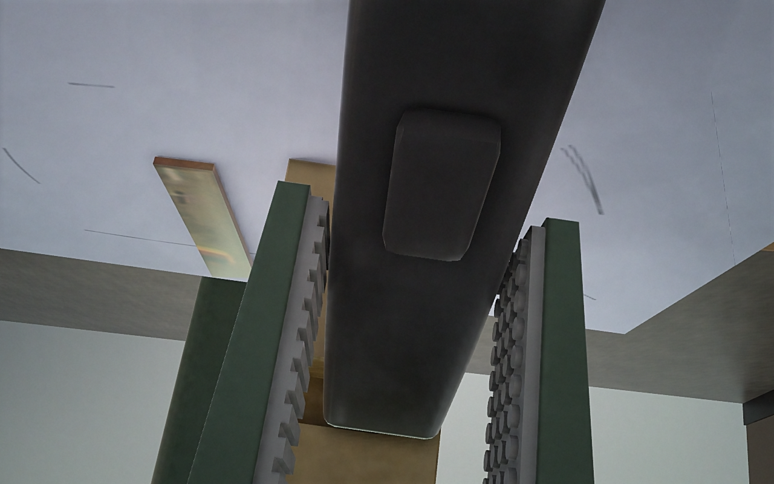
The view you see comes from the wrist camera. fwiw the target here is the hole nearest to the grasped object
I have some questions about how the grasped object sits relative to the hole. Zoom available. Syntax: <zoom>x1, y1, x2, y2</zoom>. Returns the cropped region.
<zoom>250, 74, 660, 484</zoom>
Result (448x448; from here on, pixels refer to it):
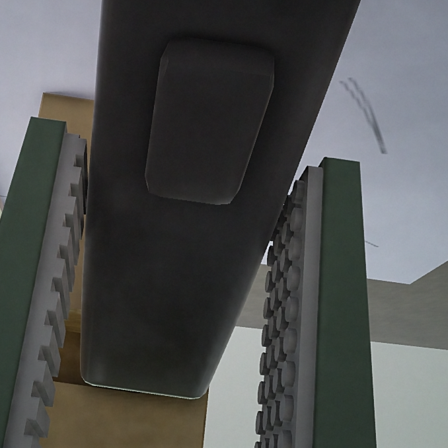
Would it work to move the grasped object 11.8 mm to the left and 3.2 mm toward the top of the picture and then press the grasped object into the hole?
Not yet. Tilt the grasped object's rear end 12° toward the bottom of the picture, pivoting on its leading end. Then make that move, and guide it straight in.
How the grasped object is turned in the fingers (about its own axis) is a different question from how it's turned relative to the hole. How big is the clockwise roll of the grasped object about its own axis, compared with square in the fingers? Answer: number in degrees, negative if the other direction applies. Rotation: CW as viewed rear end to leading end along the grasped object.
0
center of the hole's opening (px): [94, 348]
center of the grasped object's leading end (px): [145, 358]
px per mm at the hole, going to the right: 4.2
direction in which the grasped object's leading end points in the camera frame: [-0.08, 0.55, 0.83]
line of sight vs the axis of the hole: 9°
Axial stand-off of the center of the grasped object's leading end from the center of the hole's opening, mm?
Unclear when looking along the axis: probably 0 to 19 mm. A side view would settle it.
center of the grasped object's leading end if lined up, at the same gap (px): [94, 344]
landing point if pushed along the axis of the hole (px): [144, 362]
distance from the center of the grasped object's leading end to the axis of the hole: 12.2 mm
